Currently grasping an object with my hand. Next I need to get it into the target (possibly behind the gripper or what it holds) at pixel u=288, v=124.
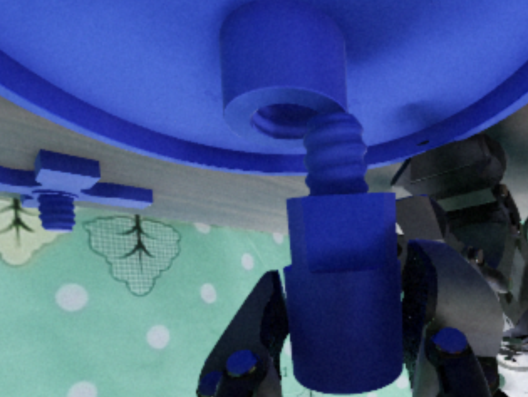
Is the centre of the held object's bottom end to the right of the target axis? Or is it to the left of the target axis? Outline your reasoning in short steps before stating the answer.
Leading end at (332, 119), target at (288, 124)
Gap along the axis ≈ 2.1 mm
Pushed straight in, it lands at (332, 113)
Its miss has a component of 44.4 px to the right
Scale that way ≈ 2.87 px/mm
Offset = 44.4 / 2.87 = 15.5 mm
Final answer: right
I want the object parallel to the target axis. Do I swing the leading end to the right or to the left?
right
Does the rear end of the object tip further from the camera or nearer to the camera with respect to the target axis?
further
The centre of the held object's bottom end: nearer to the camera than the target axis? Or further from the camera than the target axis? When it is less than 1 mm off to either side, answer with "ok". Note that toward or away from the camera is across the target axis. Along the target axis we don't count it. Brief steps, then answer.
Leading end at (332, 119), target at (288, 124)
Gap along the axis ≈ 2.1 mm
Pushed straight in, it lands at (332, 113)
Its miss has a component of 9.9 px nearer to the camera
Scale that way ≈ 1.43 px/mm
Offset = 9.9 / 1.43 = 6.9 mm
Final answer: nearer
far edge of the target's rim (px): (291, 139)
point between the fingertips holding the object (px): (342, 270)
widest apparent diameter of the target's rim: 73 px
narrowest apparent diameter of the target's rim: 35 px
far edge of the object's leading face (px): (331, 127)
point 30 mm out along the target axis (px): (292, 208)
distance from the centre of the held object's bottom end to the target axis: 17.0 mm
